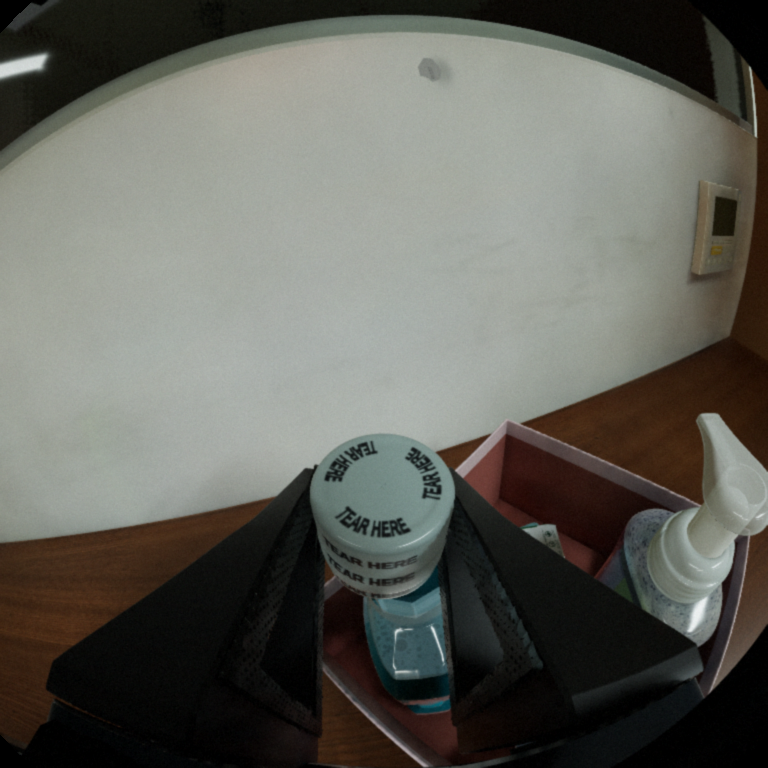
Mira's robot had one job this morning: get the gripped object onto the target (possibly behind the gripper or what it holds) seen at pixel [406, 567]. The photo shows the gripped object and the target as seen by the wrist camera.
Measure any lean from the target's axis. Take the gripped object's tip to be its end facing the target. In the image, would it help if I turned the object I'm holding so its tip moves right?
Yes
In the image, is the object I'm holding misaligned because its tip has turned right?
No
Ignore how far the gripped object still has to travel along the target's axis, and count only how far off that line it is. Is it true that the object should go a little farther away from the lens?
No
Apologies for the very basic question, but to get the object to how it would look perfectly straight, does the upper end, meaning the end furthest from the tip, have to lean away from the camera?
Yes
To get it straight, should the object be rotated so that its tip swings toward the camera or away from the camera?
Toward the camera
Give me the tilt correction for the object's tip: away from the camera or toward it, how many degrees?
Toward the camera, 7°
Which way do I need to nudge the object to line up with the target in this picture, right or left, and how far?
Right, 5.0 mm
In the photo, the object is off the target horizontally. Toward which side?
The left side
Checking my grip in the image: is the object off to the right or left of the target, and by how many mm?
Left, 5.0 mm
